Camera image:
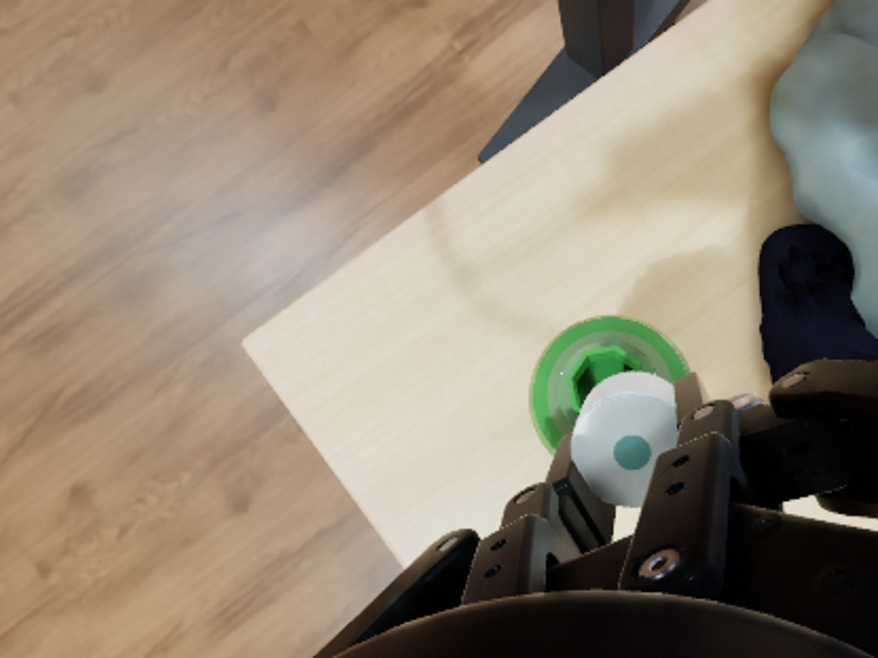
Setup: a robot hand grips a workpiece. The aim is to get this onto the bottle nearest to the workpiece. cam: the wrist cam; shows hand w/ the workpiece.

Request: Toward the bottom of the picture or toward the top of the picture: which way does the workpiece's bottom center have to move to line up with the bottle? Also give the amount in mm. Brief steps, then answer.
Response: Bottom at (635, 424), bottle at (607, 385)
Gap along the axis ≈ 18.0 mm
Pushed straight on, it lands at (634, 425)
Its miss has a component of 39.8 px toward the bottom of the picture
Scale that way ≈ 3.35 px/mm
Offset = 39.8 / 3.35 = 11.9 mm
Answer: Up, 11.9 mm
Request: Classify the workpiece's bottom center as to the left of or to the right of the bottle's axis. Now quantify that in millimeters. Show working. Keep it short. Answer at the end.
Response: Bottom at (635, 424), bottle at (607, 385)
Gap along the axis ≈ 18.0 mm
Pushed straight on, it lands at (634, 425)
Its miss has a component of 27.0 px right
Scale that way ≈ 3.35 px/mm
Offset = 27.0 / 3.35 = 8.1 mm
Answer: Right, 8.1 mm
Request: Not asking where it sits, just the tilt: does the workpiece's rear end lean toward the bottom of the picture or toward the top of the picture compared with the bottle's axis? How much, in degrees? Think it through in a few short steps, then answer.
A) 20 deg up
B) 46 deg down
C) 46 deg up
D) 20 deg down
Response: Bottom at (635, 424)
20 mm back along its center line: (632, 451)
If it were straight, that would be at (636, 422)
The difference has a component of 29.0 px toward the bottom of the picture
At about 4.19 px/mm, that's 29.0 / 4.19 = 6.9 mm
Its rear end leans asin(6.9 / 20) = 20° that way, so its bottom points toward the top of the picture
Answer: D
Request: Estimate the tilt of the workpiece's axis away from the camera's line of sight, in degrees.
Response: 19 deg
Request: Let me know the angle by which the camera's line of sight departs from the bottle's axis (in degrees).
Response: 5 deg
